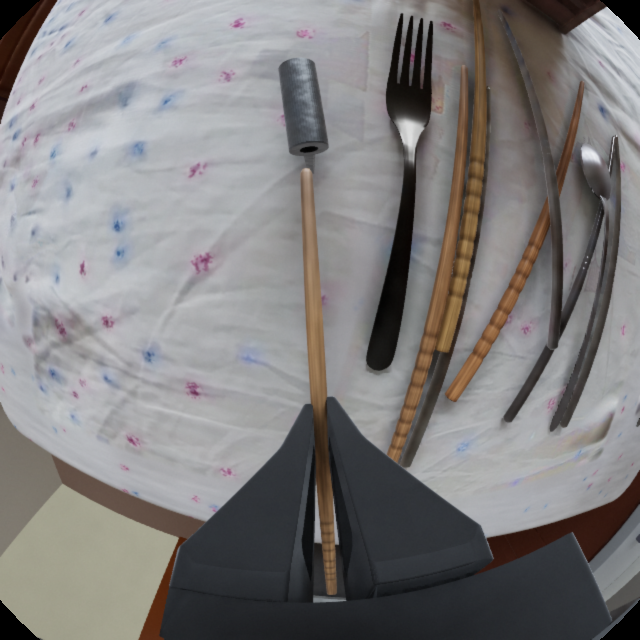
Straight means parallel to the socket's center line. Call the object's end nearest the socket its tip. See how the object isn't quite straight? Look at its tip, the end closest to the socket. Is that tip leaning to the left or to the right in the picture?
Right
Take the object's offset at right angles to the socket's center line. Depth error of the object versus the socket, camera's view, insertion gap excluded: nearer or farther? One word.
nearer
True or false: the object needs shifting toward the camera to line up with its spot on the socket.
False
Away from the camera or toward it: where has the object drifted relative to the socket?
Toward it
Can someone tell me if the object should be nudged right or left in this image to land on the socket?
It should be nudged right.
